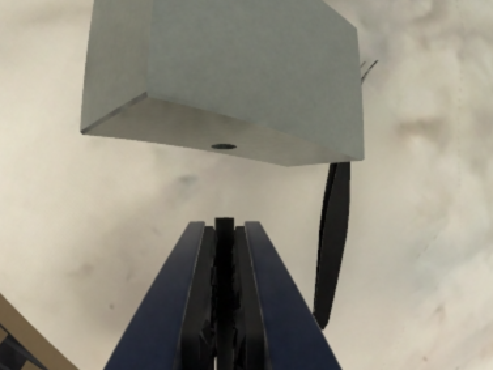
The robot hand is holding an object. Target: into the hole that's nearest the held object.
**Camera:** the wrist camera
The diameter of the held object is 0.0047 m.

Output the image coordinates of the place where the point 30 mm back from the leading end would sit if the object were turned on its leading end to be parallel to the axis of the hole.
(223, 338)

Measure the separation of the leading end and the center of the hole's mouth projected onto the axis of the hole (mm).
15.7 mm

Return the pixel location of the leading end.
(224, 217)

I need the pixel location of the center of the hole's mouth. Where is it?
(223, 146)

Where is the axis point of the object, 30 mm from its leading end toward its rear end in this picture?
(225, 338)

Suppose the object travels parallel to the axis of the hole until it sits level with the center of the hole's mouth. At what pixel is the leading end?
(225, 153)

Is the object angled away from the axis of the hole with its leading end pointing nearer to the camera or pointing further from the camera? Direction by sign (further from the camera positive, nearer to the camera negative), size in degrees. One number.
+0.2

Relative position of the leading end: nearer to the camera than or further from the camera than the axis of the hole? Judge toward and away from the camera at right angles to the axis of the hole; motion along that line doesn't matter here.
Further

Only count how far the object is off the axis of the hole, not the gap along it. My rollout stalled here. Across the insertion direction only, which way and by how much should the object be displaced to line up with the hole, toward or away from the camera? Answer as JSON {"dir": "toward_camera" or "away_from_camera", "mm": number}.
{"dir": "toward_camera", "mm": 8.3}
